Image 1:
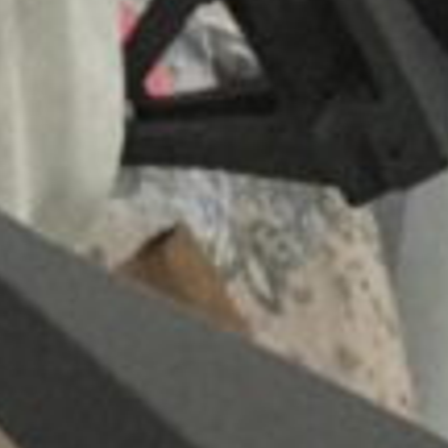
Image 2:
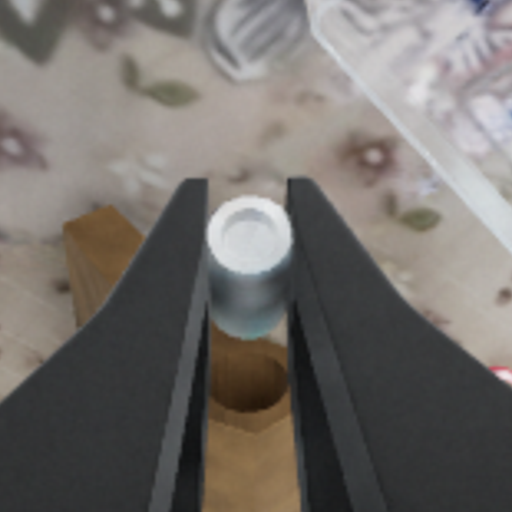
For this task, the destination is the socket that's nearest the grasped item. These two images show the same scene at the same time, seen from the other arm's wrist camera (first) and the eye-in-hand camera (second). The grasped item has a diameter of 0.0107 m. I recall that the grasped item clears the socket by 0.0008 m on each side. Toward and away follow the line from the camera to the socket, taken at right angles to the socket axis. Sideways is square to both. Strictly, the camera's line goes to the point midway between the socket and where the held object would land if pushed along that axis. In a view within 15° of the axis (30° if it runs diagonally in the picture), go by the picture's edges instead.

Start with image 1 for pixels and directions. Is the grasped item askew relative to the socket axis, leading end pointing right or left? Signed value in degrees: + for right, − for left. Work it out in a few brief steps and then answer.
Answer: Leading end at (122, 191)
10 mm back along its center line: (117, 155)
If it were straight, that would be at (102, 159)
The difference has a component of 14.9 px right
At about 3.89 px/mm, that's 14.9 / 3.89 = 3.8 mm
Its tail end leans asin(3.8 / 10) = 22° that way, so its leading end points left
=> -22
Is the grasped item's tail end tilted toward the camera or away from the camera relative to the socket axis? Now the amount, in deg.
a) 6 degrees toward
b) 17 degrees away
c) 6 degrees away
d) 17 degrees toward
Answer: d
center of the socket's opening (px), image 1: (155, 243)
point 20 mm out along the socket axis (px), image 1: (117, 180)
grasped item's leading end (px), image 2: (246, 304)
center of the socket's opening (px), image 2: (247, 381)
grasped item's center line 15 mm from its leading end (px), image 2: (248, 271)
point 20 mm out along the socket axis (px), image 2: (249, 290)
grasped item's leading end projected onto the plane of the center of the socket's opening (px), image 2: (245, 379)
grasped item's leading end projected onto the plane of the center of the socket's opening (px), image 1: (154, 244)
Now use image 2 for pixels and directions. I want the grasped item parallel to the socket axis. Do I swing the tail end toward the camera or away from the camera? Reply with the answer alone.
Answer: away
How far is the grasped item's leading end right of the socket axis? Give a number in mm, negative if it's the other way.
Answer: -0.3
